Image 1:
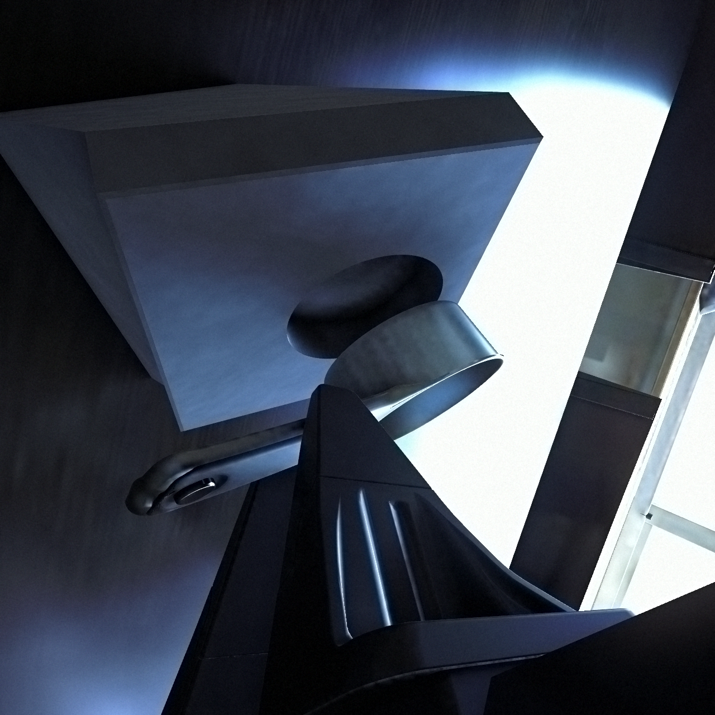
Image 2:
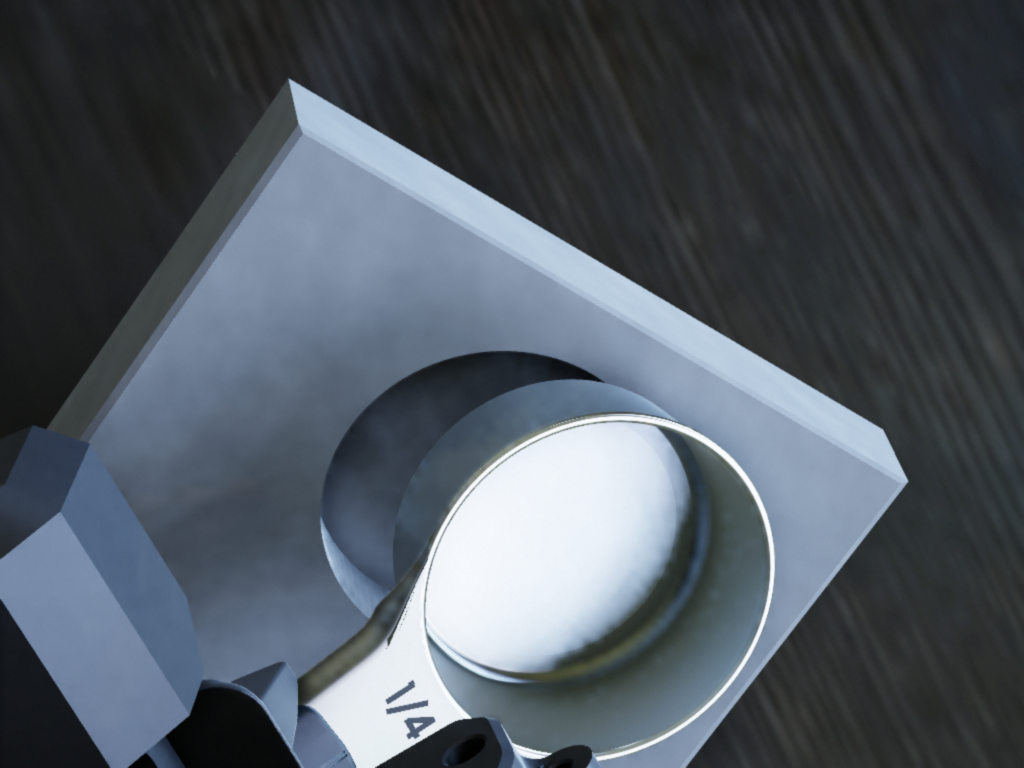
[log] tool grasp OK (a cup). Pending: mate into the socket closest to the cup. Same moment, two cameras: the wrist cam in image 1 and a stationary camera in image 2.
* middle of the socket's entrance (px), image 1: (366, 312)
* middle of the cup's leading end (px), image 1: (390, 346)
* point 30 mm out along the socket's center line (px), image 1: (399, 385)
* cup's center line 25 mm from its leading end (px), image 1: (428, 406)
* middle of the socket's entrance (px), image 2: (492, 507)
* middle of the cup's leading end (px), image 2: (549, 532)
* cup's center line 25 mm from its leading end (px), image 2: (597, 590)
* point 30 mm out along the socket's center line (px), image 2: (516, 594)
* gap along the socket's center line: 12.1 mm
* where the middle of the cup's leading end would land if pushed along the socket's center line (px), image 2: (539, 498)
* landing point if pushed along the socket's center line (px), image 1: (378, 318)
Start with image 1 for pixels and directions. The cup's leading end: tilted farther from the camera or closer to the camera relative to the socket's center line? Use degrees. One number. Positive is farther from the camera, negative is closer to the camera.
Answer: -8
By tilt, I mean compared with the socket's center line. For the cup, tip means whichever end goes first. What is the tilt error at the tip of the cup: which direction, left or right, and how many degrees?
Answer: Left, 7°
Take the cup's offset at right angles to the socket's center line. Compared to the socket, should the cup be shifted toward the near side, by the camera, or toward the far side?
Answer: Toward the near side, 7.5 mm.
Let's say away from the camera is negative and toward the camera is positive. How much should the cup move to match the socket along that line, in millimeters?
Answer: +7.5 mm
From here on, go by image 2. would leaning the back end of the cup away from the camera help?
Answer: yes
